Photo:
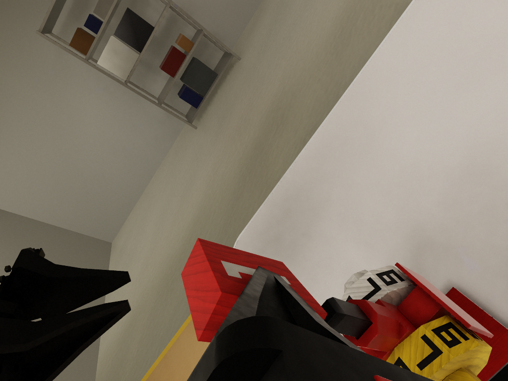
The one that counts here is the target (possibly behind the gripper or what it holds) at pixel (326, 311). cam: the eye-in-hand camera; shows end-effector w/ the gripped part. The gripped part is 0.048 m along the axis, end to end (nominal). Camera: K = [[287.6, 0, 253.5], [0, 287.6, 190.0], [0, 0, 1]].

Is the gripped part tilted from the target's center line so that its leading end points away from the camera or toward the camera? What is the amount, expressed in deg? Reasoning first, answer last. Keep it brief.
If it were straight, the gripped part would be seen about 44° from end-on
It's seen about 50° from end-on
Its rear end leans 50 - 44 = 6° away from the camera, so its leading end points toward the camera
=> toward, 6°
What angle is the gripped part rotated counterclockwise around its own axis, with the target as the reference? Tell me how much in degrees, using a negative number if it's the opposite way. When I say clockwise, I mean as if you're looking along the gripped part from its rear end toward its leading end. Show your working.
Across its leading end, its midline runs from (283, 319) to (302, 284)
Matched to the target, that would run from (282, 315) to (304, 287)
So it's rolled about 13° counterclockwise
=> 13
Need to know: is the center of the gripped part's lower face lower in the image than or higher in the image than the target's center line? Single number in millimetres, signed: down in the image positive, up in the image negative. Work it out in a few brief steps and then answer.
Leading end at (293, 301), target at (326, 311)
Gap along the axis ≈ 24.7 mm
Pushed straight on, it lands at (326, 311)
Its miss has a component of 0.1 px up in the image
Scale that way ≈ 2.1 px/mm
Offset = 0.1 / 2.1 = 0.0 mm
=> 0.0
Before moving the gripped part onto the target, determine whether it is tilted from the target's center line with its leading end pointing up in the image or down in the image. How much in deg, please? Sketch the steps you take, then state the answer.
Leading end at (293, 301)
30 mm back along its center line: (237, 290)
If it were straight, that would be at (242, 287)
The difference has a component of 4.4 px down in the image
At about 2.58 px/mm, that's 4.4 / 2.58 = 1.7 mm
Its rear end leans asin(1.7 / 30) = 3° that way, so its leading end points up in the image
=> up, 3°
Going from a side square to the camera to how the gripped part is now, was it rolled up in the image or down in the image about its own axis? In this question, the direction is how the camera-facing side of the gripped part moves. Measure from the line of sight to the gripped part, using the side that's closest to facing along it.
down
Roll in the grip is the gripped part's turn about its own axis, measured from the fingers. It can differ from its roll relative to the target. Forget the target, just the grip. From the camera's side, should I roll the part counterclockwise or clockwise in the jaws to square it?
clockwise
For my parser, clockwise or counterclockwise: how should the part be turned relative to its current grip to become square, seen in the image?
clockwise
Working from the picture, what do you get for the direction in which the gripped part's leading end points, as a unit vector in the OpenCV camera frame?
[0.83, 0.34, 0.45]
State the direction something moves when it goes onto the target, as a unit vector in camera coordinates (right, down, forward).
[0.75, 0.40, 0.53]
